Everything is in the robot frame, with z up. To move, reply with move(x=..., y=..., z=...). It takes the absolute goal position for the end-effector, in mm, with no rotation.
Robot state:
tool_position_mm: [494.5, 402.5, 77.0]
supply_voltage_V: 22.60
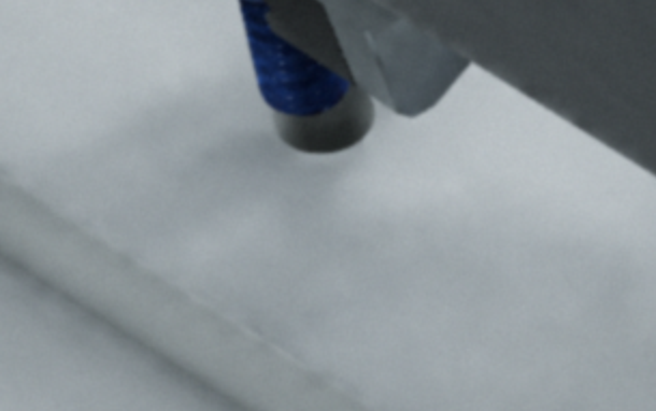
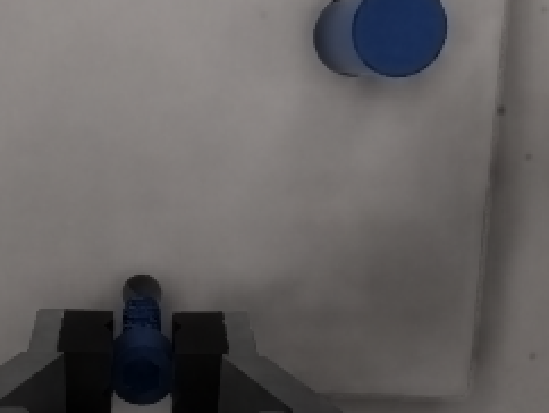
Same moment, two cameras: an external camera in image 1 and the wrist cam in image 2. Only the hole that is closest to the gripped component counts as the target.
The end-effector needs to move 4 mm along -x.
move(x=490.5, y=402.5, z=77.0)
